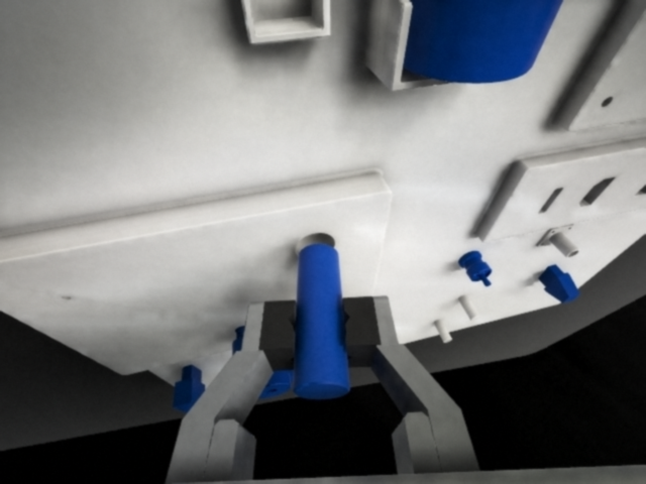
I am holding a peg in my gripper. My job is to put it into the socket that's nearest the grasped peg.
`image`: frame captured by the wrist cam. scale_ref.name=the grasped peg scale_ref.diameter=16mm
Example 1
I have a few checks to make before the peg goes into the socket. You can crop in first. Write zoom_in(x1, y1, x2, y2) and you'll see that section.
zoom_in(220, 210, 440, 430)
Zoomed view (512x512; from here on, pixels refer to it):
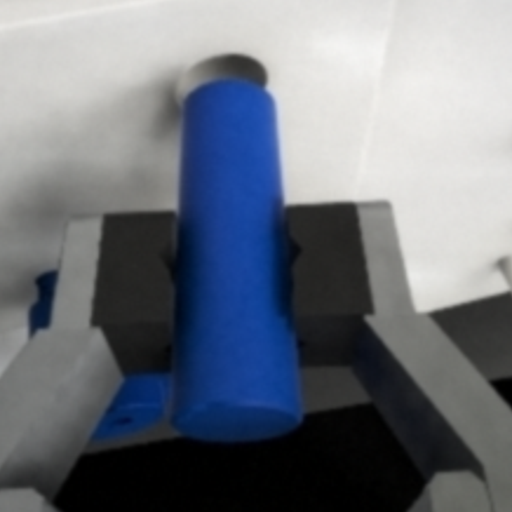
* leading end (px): [229, 108]
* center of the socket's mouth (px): [221, 87]
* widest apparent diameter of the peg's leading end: 95 px
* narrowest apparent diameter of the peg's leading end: 60 px
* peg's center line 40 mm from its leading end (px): [234, 348]
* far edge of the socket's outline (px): [229, 114]
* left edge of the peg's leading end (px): [182, 114]
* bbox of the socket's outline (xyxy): [175, 55, 266, 117]
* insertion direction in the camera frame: [-0.23, -0.73, 0.64]
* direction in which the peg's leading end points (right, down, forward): [-0.03, -0.74, 0.67]
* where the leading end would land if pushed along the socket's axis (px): [219, 75]
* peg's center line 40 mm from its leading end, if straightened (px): [296, 342]
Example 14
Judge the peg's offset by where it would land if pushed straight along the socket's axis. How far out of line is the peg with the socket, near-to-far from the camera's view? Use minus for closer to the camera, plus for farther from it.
-3 mm
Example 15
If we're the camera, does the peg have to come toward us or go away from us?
away from us
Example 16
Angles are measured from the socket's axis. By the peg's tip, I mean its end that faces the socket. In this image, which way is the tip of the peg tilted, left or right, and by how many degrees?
Right, 11 degrees
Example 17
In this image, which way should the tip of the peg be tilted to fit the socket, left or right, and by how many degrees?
Left, 11 degrees
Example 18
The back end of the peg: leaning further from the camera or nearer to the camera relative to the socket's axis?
nearer
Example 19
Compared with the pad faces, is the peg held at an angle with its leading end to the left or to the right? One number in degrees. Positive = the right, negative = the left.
0
